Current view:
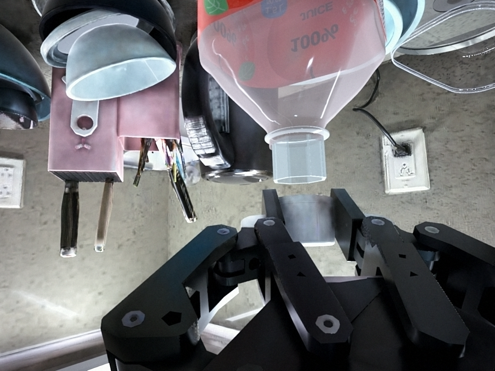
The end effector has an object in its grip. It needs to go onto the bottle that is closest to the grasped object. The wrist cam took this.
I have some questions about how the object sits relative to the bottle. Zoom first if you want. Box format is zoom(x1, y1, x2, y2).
zoom(250, 170, 350, 270)
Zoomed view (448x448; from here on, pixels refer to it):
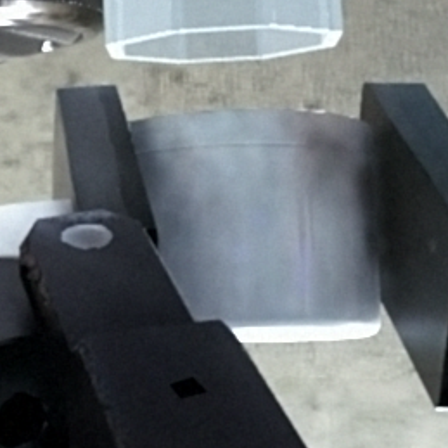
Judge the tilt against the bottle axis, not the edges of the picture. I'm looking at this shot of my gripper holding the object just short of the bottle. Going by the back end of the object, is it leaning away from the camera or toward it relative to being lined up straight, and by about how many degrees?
Toward the camera, 6°
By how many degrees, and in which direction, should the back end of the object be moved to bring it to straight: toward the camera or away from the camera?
6°, away from the camera
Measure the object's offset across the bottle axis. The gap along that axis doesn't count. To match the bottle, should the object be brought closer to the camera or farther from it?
Closer
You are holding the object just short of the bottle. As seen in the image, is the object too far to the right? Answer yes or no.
Yes
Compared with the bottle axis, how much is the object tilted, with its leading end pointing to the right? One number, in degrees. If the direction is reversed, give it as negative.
0
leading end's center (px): [232, 134]
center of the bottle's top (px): [222, 46]
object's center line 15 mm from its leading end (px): [238, 260]
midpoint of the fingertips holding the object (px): [232, 160]
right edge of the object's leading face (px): [373, 129]
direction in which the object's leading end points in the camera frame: [0.00, -0.97, 0.23]
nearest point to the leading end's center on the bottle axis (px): [226, 124]
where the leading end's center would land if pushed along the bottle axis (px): [229, 61]
